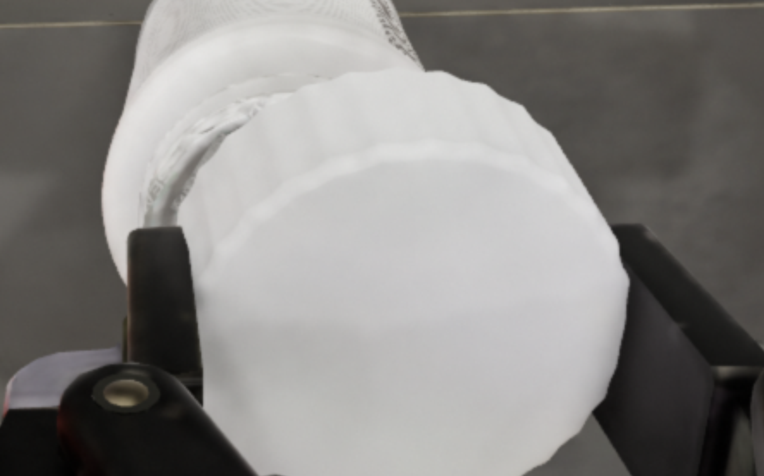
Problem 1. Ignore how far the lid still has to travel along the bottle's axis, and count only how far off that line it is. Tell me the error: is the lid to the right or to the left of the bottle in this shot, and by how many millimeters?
To the right, 10.2 millimeters
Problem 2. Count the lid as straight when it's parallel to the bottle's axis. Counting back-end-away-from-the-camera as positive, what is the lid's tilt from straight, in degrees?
9 degrees
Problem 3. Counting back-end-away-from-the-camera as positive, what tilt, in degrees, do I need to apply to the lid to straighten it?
-9 degrees
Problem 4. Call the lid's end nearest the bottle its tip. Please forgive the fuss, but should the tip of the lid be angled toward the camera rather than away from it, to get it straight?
No
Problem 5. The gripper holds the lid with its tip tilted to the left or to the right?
The tip is tilted to the left.
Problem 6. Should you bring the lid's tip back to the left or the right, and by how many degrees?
The right, 4°
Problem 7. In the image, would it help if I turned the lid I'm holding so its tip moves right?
Yes
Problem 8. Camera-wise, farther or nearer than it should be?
Nearer
